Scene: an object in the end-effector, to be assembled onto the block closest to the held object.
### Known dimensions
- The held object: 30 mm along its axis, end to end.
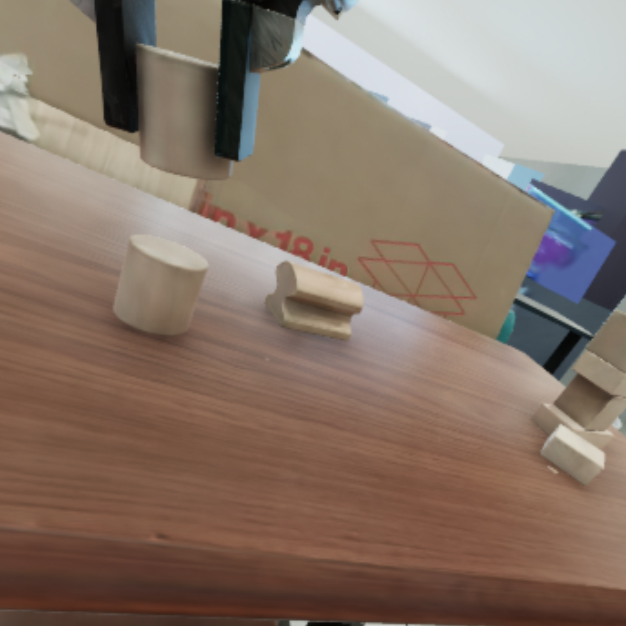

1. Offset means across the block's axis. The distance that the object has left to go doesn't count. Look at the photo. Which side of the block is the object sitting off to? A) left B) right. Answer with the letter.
A
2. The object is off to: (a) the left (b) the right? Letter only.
a
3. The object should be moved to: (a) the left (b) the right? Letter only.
b
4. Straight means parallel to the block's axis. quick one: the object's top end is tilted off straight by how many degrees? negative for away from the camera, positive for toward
+5°
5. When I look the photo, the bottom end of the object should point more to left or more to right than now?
left
